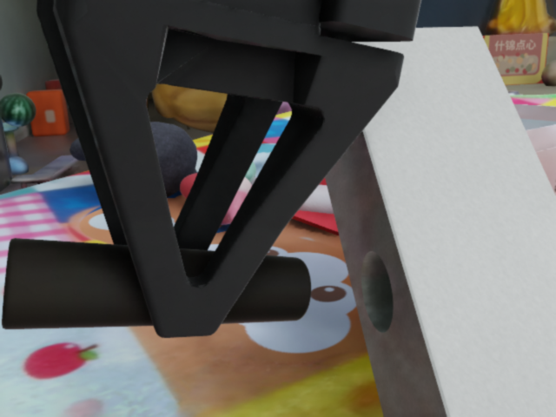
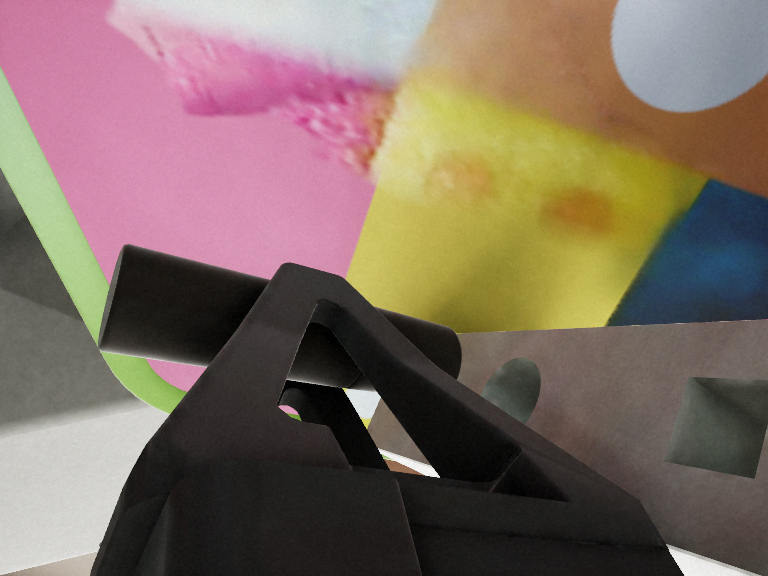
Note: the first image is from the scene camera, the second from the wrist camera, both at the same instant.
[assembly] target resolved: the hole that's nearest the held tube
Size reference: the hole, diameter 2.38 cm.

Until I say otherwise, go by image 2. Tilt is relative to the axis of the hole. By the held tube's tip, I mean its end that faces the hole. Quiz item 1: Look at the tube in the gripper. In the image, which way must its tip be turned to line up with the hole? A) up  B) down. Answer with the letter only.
B

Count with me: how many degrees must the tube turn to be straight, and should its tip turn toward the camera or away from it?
6 degrees, toward the camera.

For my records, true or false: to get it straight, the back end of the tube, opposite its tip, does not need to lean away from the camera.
False

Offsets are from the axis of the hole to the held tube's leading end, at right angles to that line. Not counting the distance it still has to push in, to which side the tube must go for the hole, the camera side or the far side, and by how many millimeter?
To the far side, 4 mm.

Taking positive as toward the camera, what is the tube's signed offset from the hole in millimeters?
+4 mm

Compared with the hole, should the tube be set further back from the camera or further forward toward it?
Further back
